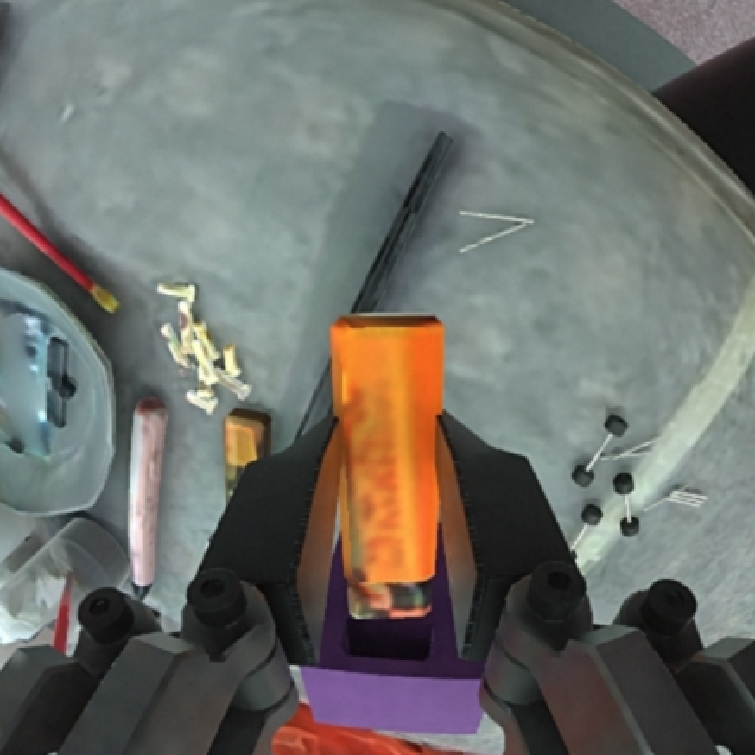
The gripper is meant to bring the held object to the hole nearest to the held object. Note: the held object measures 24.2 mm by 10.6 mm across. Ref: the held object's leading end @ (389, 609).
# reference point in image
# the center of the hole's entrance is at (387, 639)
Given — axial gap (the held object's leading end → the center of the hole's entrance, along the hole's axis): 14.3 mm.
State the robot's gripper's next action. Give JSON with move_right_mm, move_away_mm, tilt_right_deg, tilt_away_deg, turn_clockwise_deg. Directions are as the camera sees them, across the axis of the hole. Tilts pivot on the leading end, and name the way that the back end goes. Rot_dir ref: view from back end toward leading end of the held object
{"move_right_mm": -0.7, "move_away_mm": -0.4, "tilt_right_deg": 0, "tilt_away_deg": -6, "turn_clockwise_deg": 8}
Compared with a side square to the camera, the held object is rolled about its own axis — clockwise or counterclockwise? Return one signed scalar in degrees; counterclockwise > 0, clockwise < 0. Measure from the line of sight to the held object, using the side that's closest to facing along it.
+2
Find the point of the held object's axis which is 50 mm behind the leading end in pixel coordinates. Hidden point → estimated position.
(388, 452)
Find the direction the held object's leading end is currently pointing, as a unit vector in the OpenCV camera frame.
[0.01, 0.94, 0.35]
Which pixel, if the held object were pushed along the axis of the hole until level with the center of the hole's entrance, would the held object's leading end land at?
(389, 638)
